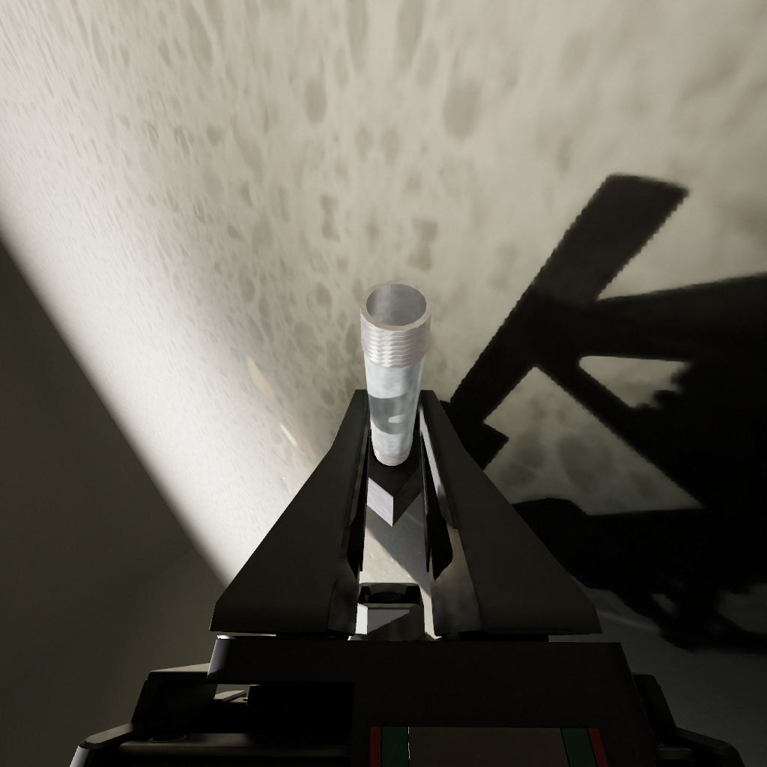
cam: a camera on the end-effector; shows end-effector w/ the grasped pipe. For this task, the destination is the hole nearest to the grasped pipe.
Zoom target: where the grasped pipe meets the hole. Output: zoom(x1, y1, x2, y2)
zoom(300, 330, 470, 500)
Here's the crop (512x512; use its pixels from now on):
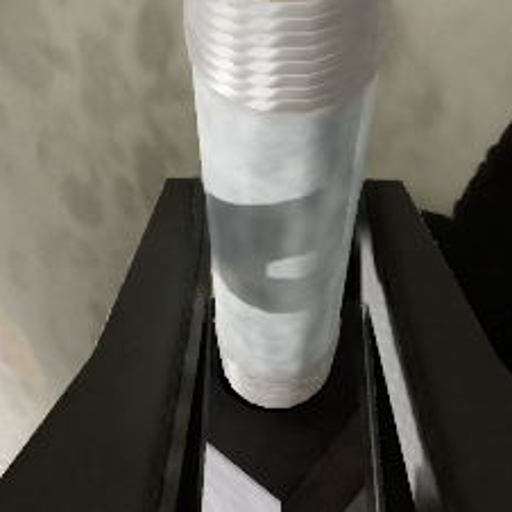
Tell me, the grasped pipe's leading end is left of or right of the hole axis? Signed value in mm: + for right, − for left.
+0.5
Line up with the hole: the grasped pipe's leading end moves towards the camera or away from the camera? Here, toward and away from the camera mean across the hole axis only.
away
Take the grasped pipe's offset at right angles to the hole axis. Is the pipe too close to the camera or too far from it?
Too close
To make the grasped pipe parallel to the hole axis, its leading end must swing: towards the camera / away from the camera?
towards
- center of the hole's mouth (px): (273, 354)
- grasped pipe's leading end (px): (276, 354)
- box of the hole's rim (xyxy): [212, 301, 335, 411]
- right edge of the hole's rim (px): (336, 355)
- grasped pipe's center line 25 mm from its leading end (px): (278, 292)
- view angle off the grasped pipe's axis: 21.8°
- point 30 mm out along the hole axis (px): (274, 259)
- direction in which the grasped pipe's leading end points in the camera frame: [0.01, 0.55, 0.84]
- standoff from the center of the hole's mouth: 2.8 mm
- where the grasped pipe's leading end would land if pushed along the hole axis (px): (276, 362)
